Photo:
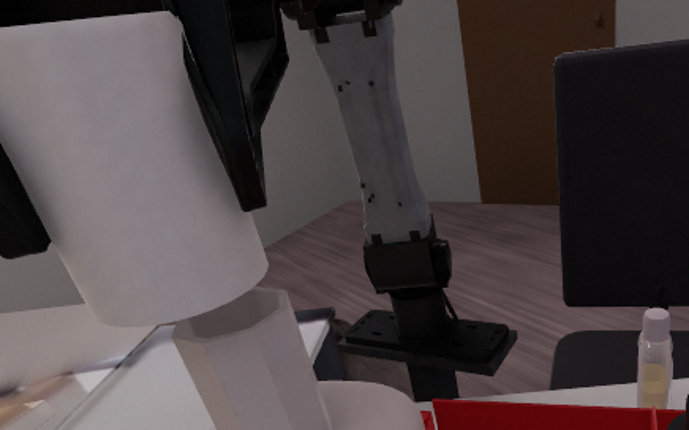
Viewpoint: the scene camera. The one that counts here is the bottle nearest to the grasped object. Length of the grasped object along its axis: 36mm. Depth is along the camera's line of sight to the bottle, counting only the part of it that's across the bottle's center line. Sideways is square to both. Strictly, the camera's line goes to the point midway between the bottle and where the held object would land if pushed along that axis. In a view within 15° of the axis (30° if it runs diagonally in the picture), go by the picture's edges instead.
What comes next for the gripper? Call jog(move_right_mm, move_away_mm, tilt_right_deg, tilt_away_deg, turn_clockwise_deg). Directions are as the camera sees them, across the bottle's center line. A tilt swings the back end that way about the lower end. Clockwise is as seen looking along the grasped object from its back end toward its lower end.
jog(4.9, 5.6, 0, 3, 0)
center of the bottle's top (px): (231, 312)
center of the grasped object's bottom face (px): (184, 282)
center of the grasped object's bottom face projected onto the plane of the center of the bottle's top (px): (207, 334)
